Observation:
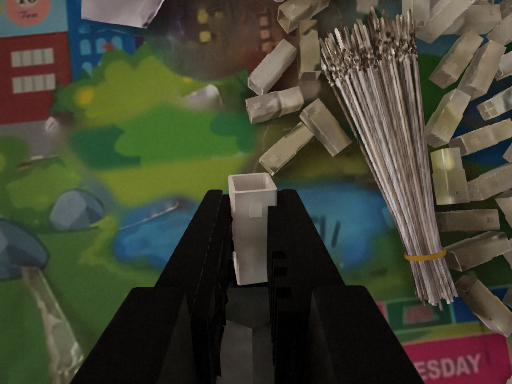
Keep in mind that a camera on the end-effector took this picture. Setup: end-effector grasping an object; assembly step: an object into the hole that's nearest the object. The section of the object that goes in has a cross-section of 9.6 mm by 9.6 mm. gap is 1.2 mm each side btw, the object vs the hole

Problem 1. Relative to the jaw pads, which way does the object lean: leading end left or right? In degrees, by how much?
0 deg
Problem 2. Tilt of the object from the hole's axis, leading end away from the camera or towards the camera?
away
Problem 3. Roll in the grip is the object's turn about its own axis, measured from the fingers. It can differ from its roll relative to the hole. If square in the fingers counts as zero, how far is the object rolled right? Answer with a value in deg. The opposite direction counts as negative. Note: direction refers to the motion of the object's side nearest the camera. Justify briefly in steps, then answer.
Across its leading end, its midline runs from [235, 273] to [268, 269]
Square in the fingers, that would run from [235, 271] to [268, 271]
So it's rolled about 10° right
Answer: 10
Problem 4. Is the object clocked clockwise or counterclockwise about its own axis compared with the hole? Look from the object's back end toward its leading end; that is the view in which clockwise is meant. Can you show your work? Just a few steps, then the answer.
Across its leading end, its midline runs from [235, 273] to [268, 269]
Matched to the hole, that would run from [235, 271] to [268, 270]
So it's rolled about 9° counterclockwise
Answer: counterclockwise
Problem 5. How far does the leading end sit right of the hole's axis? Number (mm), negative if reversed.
0.3
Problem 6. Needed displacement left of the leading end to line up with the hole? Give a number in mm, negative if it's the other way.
0.3
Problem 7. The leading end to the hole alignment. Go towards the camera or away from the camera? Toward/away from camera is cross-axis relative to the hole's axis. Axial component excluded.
away
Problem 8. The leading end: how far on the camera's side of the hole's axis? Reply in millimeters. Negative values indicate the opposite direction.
2.2
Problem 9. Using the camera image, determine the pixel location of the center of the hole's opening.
[251, 276]
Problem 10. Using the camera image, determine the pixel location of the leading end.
[252, 271]
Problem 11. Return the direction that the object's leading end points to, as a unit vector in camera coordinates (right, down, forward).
[0.00, 0.89, 0.45]
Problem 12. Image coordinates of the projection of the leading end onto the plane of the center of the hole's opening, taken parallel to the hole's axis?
[252, 280]
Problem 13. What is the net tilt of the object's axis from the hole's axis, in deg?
17
